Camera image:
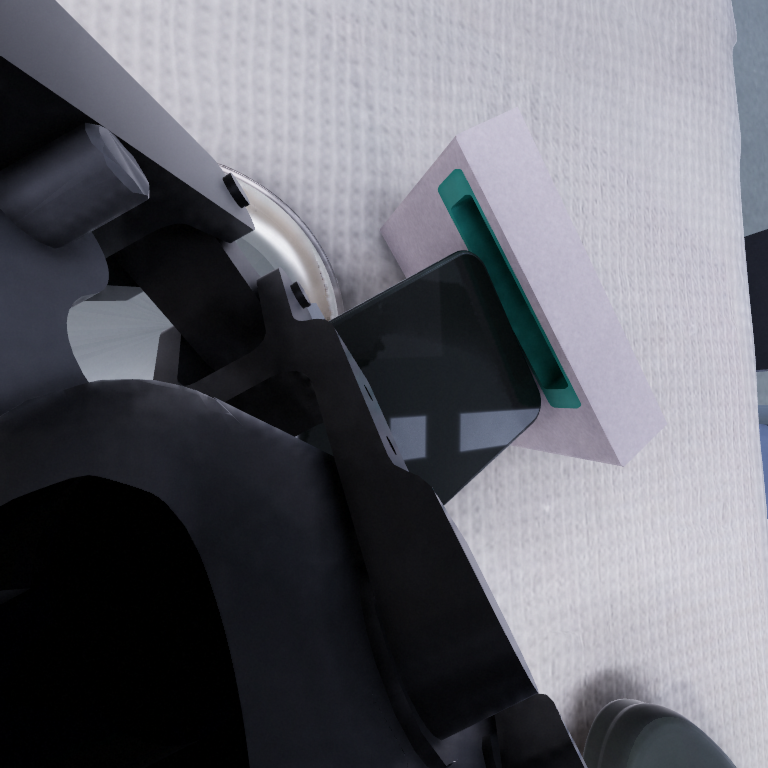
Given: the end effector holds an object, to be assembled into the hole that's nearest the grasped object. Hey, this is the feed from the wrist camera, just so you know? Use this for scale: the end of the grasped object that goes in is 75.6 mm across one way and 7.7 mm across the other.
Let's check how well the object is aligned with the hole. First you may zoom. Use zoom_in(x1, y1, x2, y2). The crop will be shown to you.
zoom_in(260, 120, 660, 520)
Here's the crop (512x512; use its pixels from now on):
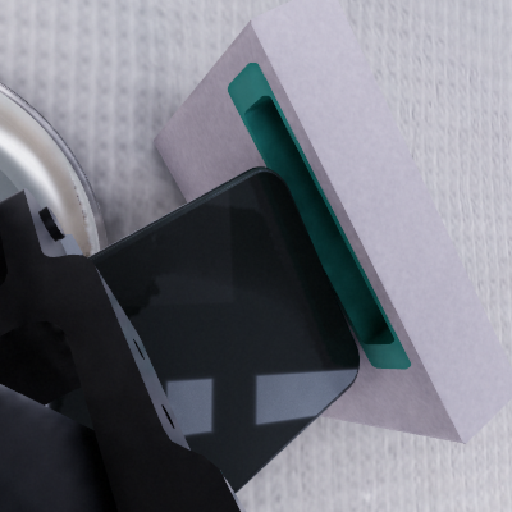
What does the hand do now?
Tilt the object's back end 6° away from the camera, pivoting on its leading end. Twist it 5° counterclockwise, as seen from its back end. Move the object 0.010 m up in the image and 0.010 m towards the camera. Then push it straight in.
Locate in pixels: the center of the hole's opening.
(320, 229)
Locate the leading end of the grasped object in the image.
(318, 270)
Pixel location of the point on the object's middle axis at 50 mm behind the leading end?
(203, 353)
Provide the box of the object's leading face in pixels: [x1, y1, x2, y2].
[268, 170, 365, 357]
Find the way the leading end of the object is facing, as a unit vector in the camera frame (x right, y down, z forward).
[0.76, -0.51, 0.40]
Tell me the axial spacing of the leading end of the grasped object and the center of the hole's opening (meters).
0.001 m
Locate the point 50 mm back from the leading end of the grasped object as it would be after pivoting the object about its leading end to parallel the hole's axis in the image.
(197, 356)
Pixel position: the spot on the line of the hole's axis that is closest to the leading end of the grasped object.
(317, 231)
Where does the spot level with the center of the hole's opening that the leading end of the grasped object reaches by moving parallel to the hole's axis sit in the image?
(320, 268)
